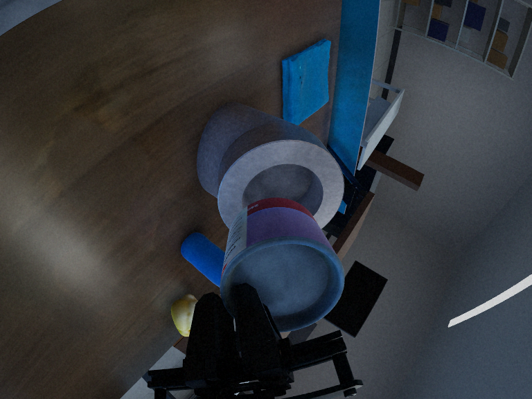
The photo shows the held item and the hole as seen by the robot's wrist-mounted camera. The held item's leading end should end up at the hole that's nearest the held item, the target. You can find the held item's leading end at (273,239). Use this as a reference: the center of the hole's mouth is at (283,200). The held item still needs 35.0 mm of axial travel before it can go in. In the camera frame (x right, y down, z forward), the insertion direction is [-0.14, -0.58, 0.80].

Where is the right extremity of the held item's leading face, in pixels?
(317,227)
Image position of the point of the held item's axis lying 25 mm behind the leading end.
(277,259)
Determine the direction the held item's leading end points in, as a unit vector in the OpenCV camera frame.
[-0.07, -0.37, 0.93]
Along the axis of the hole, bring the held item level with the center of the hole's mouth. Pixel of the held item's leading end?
(266,208)
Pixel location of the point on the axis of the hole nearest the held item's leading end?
(293,230)
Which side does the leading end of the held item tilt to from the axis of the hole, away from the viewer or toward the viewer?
away
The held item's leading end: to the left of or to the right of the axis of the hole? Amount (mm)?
15 mm left
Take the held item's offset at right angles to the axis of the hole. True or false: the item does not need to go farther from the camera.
True
